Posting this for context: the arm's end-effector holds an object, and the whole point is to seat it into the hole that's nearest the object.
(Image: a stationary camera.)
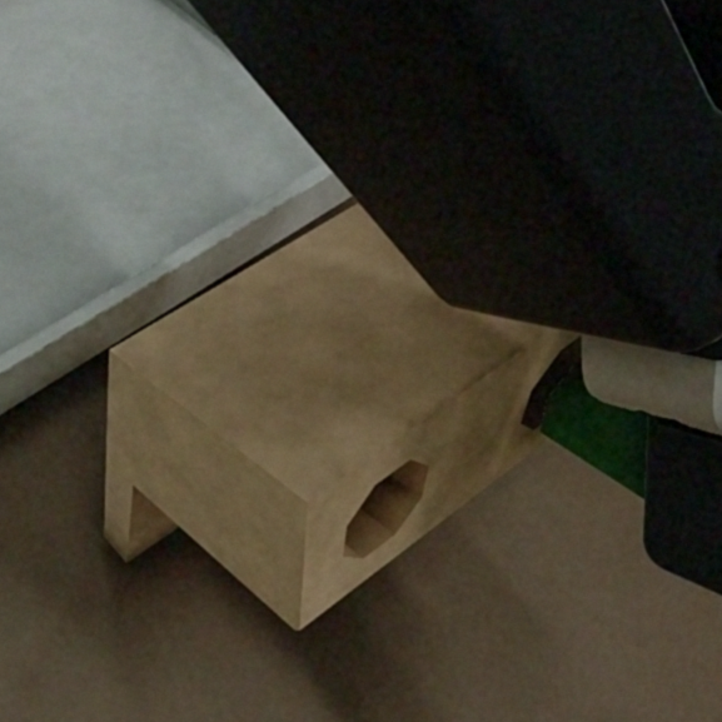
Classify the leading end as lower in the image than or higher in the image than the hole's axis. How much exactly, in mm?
0.5 mm lower

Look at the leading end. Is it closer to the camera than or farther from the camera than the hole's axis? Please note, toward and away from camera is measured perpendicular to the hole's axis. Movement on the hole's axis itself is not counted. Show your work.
Leading end at x=579, y=396, hole at x=560, y=381
Gap along the axis ≈ 2.2 mm
Pushed straight in, it lands at x=565, y=389
Its miss has a component of 8.8 px farther from the camera
Scale that way ≈ 2.23 px/mm
Offset = 8.8 / 2.23 = 3.9 mm
So: Farther

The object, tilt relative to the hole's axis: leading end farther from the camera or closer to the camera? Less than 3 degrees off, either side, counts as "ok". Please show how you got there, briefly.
Leading end at x=579, y=396
10 mm back along its center line: x=635, y=429
If it were straight, that would be at x=641, y=430
The difference has a component of 3.8 px closer to the camera
At about 1.8 px/mm, that's 3.8 / 1.8 = 2.1 mm
Its back end leans asin(2.1 / 10) = 12° that way, so its leading end points farther from the camera
So: Farther

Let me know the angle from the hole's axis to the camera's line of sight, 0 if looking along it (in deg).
72
